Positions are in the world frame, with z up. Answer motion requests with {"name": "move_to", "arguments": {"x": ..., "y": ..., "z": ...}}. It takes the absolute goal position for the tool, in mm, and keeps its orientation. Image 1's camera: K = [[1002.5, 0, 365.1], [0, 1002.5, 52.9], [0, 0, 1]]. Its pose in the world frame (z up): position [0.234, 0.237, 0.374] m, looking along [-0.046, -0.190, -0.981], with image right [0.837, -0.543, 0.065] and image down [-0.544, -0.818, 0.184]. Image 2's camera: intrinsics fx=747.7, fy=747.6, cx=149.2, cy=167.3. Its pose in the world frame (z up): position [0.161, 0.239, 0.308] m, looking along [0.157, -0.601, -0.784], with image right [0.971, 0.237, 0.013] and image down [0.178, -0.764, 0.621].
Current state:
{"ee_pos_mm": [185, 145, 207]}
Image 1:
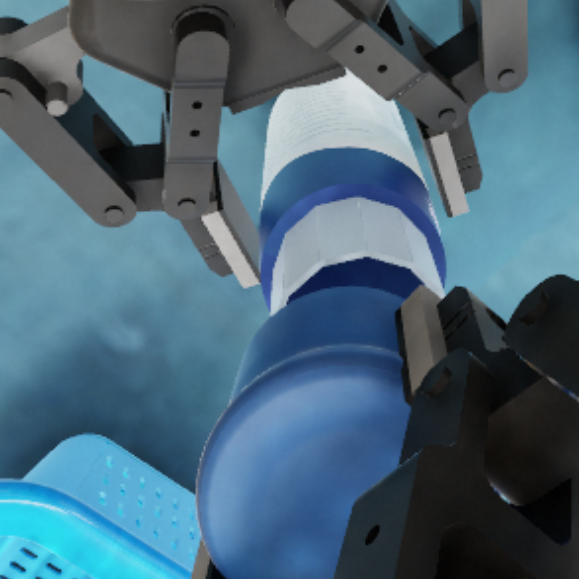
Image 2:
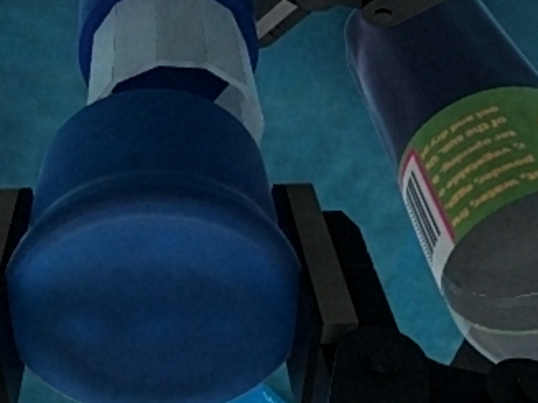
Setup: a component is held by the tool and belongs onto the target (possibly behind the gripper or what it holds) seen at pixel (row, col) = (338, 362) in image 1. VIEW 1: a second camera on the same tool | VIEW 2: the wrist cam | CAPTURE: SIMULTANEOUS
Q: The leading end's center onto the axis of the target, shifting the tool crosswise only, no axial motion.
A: {"name": "move_to", "arguments": {"x": 190, "y": 146, "z": 207}}
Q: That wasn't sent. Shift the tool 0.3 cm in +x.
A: {"name": "move_to", "arguments": {"x": 188, "y": 145, "z": 207}}
